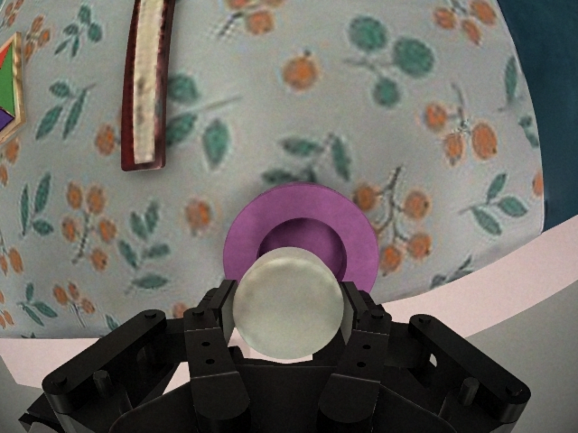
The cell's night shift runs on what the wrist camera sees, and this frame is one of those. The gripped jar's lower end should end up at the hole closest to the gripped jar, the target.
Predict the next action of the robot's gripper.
Move the gripped jar 7.6 mm right and 8.5 mm towards the camera. Then slide it straight in.
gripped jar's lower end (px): x=288, y=290
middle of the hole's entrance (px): x=301, y=264
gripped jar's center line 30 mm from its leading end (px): x=286, y=314
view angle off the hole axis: 19.1 degrees
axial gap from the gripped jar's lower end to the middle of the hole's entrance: 21.0 mm
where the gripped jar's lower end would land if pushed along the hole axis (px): x=289, y=276
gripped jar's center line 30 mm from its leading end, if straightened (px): x=286, y=315
